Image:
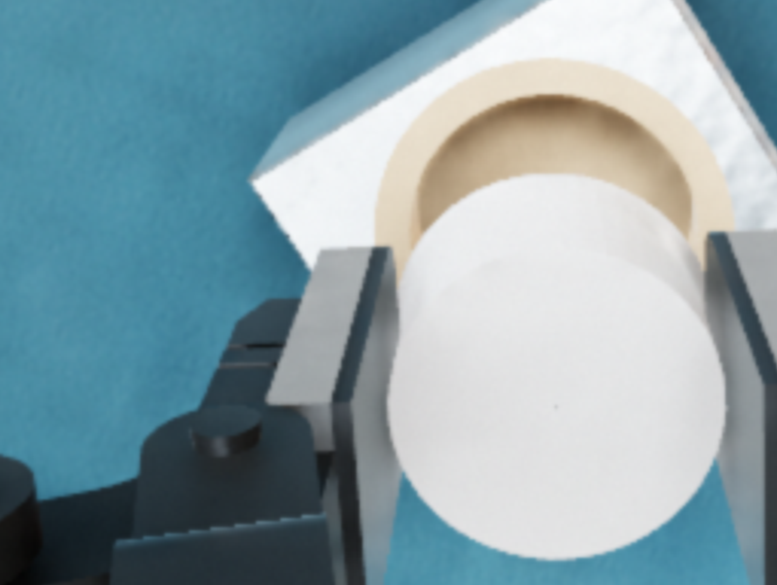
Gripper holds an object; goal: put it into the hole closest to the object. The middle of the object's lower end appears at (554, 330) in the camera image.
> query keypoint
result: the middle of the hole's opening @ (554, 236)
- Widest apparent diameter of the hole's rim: 291 px
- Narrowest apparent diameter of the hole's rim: 277 px
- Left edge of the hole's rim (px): (406, 233)
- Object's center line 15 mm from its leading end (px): (556, 391)
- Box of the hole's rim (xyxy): [409, 94, 699, 373]
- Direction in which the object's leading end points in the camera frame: [0.01, -0.24, 0.97]
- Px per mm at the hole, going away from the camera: 8.3
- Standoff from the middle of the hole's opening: 24 mm
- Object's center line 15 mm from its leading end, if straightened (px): (553, 390)
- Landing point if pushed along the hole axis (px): (556, 252)
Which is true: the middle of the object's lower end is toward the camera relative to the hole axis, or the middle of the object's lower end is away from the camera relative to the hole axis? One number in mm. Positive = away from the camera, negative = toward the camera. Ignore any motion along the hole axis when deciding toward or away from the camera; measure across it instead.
+2
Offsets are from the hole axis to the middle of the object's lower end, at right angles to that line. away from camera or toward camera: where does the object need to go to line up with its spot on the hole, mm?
toward camera, 2 mm
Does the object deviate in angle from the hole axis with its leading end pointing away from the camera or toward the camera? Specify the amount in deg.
0 deg
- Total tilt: 1 deg
